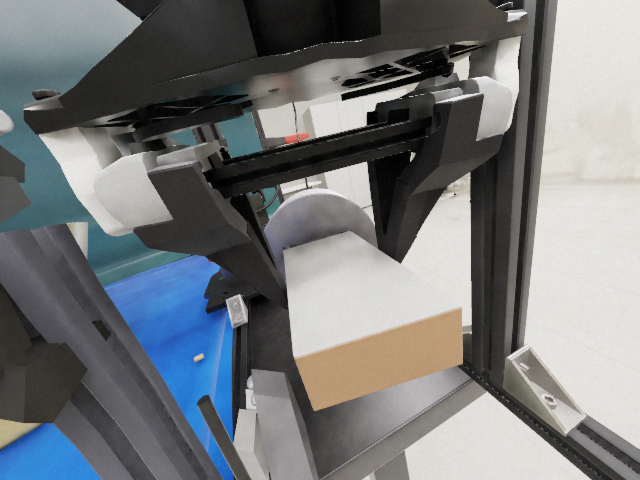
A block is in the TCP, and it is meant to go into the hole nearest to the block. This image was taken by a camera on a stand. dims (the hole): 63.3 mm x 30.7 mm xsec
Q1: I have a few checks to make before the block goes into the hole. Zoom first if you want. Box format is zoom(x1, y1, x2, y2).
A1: zoom(210, 190, 450, 430)
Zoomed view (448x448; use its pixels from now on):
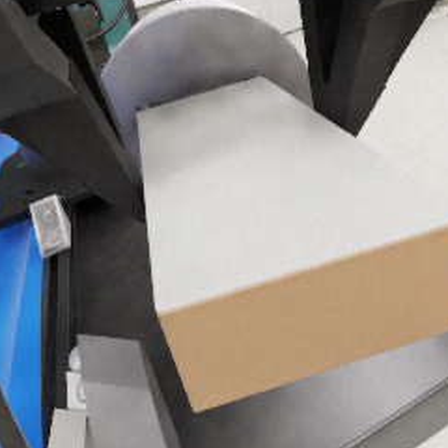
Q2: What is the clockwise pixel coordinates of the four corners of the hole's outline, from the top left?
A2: [134, 107], [264, 74], [275, 131], [152, 162]
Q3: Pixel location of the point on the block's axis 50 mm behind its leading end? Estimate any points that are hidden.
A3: [235, 171]
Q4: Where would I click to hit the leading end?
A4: [207, 121]
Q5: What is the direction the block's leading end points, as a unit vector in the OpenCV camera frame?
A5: [-0.19, -0.28, 0.94]
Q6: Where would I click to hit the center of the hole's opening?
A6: [206, 119]
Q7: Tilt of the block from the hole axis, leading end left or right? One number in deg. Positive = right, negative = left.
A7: -7
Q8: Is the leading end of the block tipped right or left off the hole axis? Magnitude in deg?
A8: left, 7°
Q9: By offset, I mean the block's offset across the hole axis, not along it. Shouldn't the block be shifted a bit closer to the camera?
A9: No
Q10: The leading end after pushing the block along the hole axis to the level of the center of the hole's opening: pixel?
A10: [206, 116]
